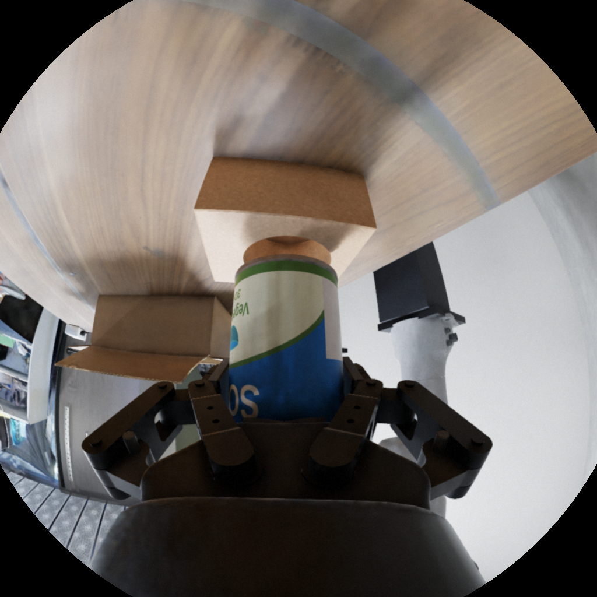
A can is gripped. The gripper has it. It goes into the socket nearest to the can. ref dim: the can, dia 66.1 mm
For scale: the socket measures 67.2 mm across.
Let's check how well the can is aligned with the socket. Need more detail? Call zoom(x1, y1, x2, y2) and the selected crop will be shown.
zoom(140, 150, 480, 490)
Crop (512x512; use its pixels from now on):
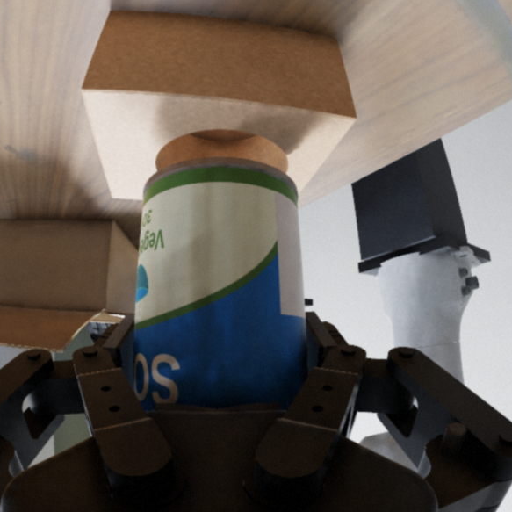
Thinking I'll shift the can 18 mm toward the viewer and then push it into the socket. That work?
Not yet. That move goes the wrong way. Shift the can 18 mm away from the viewer. Then push it straight in.
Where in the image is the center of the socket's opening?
(221, 168)
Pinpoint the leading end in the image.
(220, 197)
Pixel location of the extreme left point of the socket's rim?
(156, 167)
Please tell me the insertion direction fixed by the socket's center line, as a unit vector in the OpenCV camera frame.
[0.00, -0.93, 0.36]
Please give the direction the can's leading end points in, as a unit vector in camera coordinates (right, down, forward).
[-0.01, -0.93, 0.37]
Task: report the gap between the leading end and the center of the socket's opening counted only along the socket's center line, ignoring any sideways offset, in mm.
25
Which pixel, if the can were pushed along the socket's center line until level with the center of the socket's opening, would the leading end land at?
(221, 149)
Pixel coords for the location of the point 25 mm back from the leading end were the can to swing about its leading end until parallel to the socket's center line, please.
(219, 254)
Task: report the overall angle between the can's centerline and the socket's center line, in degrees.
1
